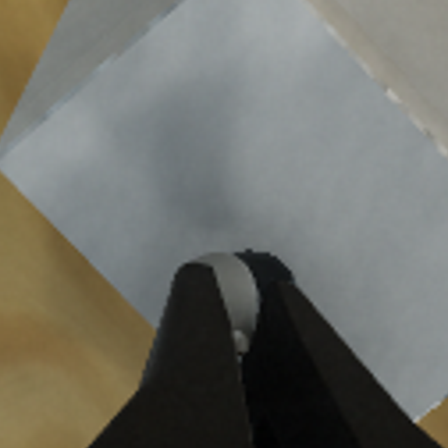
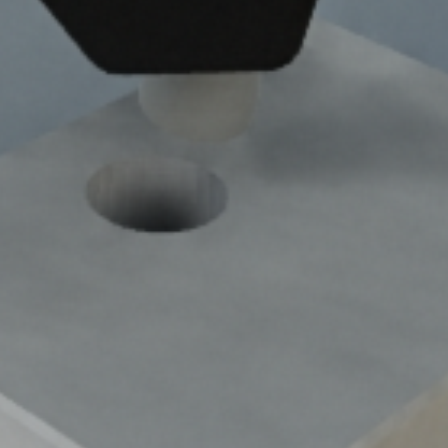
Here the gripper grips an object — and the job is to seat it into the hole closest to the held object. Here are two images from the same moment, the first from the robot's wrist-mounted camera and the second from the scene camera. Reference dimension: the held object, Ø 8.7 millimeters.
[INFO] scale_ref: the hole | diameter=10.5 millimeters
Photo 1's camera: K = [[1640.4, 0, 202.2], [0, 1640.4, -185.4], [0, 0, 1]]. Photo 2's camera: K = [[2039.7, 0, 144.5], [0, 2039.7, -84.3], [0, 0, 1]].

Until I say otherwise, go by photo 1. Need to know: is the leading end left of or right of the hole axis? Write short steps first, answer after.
Leading end at [215, 290], hole at [251, 292]
Gap along the axis ≈ 5.4 mm
Pushed straight in, it lands at [218, 267]
Its miss has a component of 35.7 px left
Scale that way ≈ 8.7 px/mm
Offset = 35.7 / 8.7 = 4.1 mm
Final answer: left
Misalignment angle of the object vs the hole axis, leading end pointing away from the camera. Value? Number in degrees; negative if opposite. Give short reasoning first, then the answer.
Leading end at [215, 290]
10 mm back along its center line: [229, 325]
If it were straight, that would be at [210, 336]
The difference has a component of 11.9 px towards the camera
At about 8.64 px/mm, that's 11.9 / 8.64 = 1.4 mm
Its tail end leans asin(1.4 / 10) = 8° that way, so its leading end points away from the camera
Final answer: +8
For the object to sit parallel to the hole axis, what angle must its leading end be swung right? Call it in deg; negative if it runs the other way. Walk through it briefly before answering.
Leading end at [215, 290]
10 mm back along its center line: [229, 325]
If it were straight, that would be at [210, 336]
The difference has a component of 17.9 px right
At about 9.47 px/mm, that's 17.9 / 9.47 = 1.9 mm
Its tail end leans asin(1.9 / 10) = 11° that way, so its leading end points left
Final answer: +11
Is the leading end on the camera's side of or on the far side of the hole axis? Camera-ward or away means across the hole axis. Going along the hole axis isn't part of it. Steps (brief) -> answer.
Photo 1: leading end at [215, 290], hole at [251, 292]
Photo 2: leading end at [196, 102], hole at [157, 193]
Let g be the gap along the axis, d the offset away from photo 1's camera, and s the offset to the right in photo 1
s ≈ -4.1 mm
In photo 1 it looks 0.1 mm out along the axis: 0.47 g + 0.88 d + 0.02 s = 0.1
In photo 2 it looks 6.8 mm out along the axis: 0.85 g - 0.01 d - 0.53 s = 6.8
Solving: g = 5.4 mm, d = -2.7 mm
Final answer: camera's side
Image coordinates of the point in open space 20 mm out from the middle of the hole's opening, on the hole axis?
[245, 387]
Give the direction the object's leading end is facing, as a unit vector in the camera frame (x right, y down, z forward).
[-0.14, -0.08, 0.99]
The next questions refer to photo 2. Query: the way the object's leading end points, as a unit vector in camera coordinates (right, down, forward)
[-0.18, 0.80, 0.57]
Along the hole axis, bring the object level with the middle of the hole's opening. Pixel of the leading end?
[192, 165]
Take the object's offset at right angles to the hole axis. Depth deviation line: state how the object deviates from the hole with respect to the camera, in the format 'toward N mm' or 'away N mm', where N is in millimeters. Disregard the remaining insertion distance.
away 4.2 mm
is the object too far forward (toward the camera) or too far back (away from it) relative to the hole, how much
too far back, 4.2 mm
